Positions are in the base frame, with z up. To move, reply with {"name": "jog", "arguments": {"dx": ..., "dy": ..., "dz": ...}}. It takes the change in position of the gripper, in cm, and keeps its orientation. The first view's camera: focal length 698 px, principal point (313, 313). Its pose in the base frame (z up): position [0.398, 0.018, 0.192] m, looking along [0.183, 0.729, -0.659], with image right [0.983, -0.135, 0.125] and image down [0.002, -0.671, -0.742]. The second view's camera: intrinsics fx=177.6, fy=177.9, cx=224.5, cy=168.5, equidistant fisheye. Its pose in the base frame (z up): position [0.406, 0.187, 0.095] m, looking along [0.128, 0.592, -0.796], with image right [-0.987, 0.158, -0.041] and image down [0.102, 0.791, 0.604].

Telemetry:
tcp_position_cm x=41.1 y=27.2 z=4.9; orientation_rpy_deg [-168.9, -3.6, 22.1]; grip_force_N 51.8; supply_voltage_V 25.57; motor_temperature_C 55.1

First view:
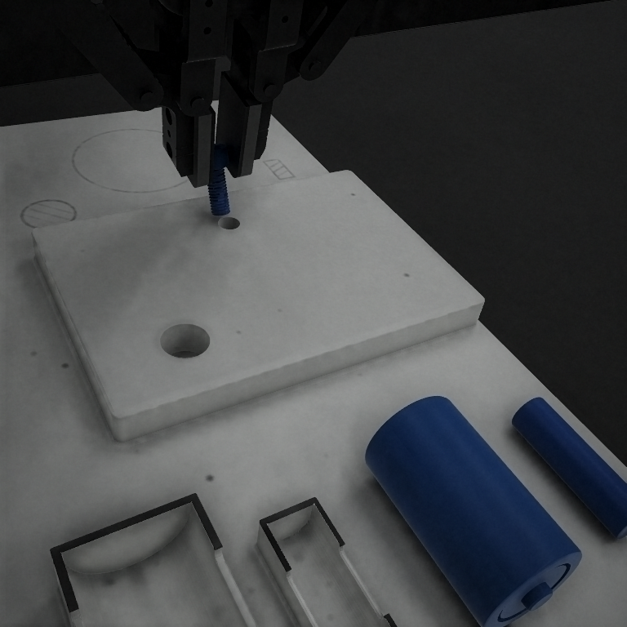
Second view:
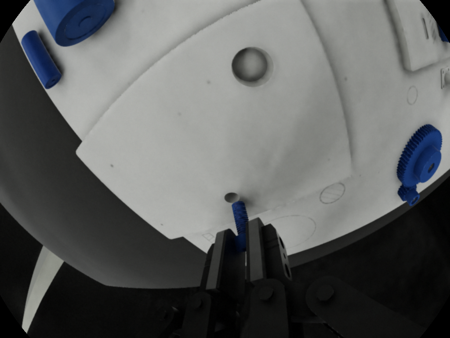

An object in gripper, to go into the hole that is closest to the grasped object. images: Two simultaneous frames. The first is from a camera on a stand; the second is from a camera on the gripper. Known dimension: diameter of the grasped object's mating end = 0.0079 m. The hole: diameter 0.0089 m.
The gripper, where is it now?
x=41.1 y=27.2 z=4.9
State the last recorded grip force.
51.8 N
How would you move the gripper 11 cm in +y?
{"name": "jog", "arguments": {"dx": 0.0, "dy": 11.0, "dz": 0.0}}
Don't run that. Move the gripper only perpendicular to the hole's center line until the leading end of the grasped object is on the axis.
{"name": "jog", "arguments": {"dx": 0.3, "dy": -0.2, "dz": 0.0}}
